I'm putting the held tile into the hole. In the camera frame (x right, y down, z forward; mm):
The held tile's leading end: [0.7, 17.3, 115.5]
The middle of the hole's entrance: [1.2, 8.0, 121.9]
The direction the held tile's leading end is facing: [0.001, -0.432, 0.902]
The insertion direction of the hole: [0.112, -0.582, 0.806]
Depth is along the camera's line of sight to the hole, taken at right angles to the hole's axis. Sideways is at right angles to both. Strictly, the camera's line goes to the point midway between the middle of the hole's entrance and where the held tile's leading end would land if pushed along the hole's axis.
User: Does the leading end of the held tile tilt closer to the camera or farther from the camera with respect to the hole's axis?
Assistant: Farther

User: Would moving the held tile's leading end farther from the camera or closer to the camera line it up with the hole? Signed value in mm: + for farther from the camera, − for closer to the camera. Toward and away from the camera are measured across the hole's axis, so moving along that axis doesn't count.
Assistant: -3.7

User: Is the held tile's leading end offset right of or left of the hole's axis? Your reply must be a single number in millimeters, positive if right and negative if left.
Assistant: 1.1

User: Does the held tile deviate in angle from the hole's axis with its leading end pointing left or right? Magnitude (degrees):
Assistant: Left, 5°
